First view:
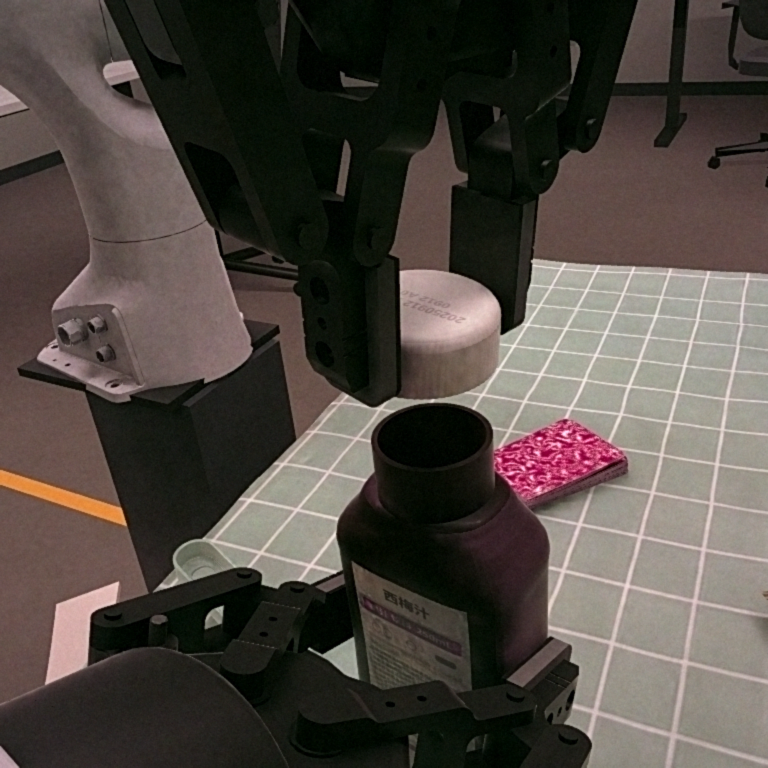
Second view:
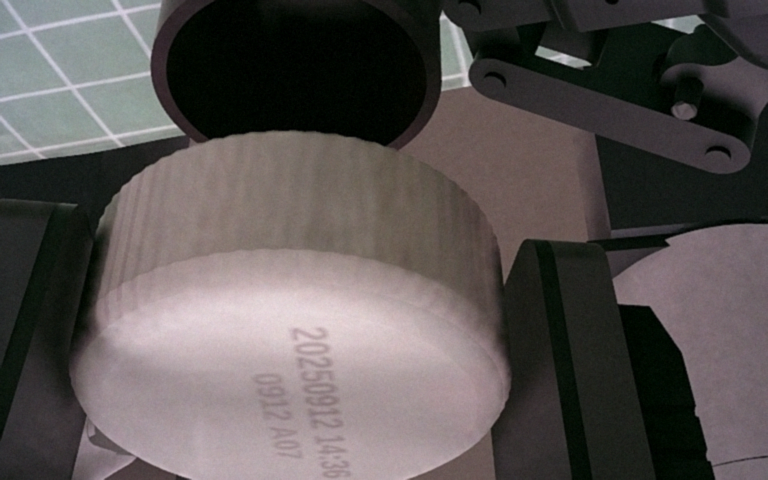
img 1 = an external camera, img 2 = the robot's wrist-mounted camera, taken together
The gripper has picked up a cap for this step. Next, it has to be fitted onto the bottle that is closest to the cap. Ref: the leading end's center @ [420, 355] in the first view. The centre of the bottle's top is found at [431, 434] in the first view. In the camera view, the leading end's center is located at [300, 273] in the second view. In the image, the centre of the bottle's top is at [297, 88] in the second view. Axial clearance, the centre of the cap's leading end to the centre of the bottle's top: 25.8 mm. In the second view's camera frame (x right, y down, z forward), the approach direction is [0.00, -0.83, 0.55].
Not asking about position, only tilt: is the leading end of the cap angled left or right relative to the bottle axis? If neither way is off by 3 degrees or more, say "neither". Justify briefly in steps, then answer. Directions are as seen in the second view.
Leading end at [300, 273]
10 mm back along its center line: [296, 355]
If it were straight, that would be at [295, 360]
The difference has a component of 0.4 px right
At about 10.26 px/mm, that's 0.4 / 10.26 = 0.0 mm
Its tail end leans asin(0.0 / 10) = 0° that way
Answer: neither
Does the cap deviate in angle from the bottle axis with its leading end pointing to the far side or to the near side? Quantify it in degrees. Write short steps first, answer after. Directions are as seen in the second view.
Leading end at [300, 273]
10 mm back along its center line: [296, 355]
If it were straight, that would be at [295, 360]
The difference has a component of 4.7 px to the near side
At about 4.45 px/mm, that's 4.7 / 4.45 = 1.1 mm
Its tail end leans asin(1.1 / 10) = 6° that way, so its leading end points to the far side
Answer: 6 degrees to the far side
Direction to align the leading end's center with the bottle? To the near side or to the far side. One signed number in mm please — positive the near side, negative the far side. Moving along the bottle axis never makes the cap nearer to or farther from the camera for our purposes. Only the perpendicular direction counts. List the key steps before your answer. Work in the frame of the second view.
The second view: leading end at [300, 273], bottle at [297, 88]
The first view: leading end at [420, 355], bottle at [431, 434]
Let g be the gap along the axis, d the offset away from the second view's camera, and s the offset to the right in the second view
s ≈ 1.8 mm
In the second view it looks 19.0 mm out along the axis: 0.73 g + 0.68 d - 0.01 s = 19.0
In the first view it looks -1.5 mm across the axis (right is positive): -0.71 d - 0.71 s = -1.5
Solving: g = 25.8 mm, d = 0.3 mm
Answer: +0.3
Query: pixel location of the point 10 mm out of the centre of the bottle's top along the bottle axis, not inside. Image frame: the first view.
[429, 404]
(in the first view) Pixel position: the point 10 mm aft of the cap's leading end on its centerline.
[420, 323]
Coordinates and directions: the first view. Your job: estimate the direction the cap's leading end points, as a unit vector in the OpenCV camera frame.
[0.02, 0.83, 0.56]
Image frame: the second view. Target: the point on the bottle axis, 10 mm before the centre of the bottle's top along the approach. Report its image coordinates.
[292, 152]
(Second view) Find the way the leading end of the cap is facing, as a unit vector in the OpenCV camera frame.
[-0.02, -0.77, 0.63]
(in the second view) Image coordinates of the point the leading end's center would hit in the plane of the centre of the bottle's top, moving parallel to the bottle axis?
[312, 91]
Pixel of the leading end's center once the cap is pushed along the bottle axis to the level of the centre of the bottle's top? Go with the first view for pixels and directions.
[426, 436]
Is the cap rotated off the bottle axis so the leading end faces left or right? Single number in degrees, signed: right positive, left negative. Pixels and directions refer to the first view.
-4
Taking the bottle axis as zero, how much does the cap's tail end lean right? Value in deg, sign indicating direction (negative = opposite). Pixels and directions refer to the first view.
+4
